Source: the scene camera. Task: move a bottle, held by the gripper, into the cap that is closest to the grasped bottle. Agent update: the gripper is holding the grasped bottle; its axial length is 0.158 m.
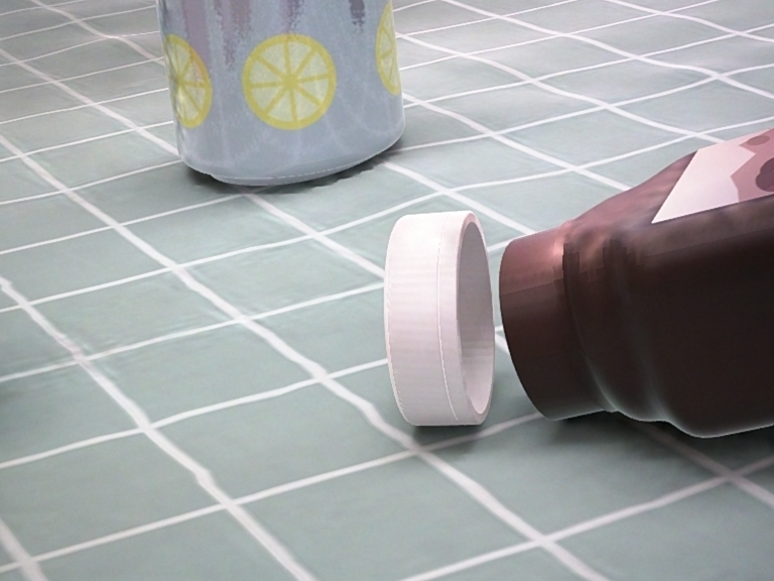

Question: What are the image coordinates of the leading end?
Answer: (538, 328)
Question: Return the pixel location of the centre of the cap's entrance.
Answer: (476, 317)
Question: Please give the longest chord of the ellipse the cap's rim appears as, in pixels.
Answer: 193 px
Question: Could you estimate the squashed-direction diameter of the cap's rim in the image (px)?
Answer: 34 px
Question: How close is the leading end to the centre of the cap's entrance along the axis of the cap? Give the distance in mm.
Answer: 11.6 mm
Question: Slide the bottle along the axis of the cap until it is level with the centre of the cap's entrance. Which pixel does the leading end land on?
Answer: (478, 330)
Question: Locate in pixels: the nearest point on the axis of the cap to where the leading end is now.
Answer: (536, 315)
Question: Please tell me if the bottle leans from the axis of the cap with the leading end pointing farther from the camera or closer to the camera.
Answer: Farther
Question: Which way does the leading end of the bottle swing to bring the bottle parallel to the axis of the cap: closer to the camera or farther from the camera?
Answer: Closer
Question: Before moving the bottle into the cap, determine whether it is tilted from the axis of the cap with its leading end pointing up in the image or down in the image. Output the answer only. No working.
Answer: Down
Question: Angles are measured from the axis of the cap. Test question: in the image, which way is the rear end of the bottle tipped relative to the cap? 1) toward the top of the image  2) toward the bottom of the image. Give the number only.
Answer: 1
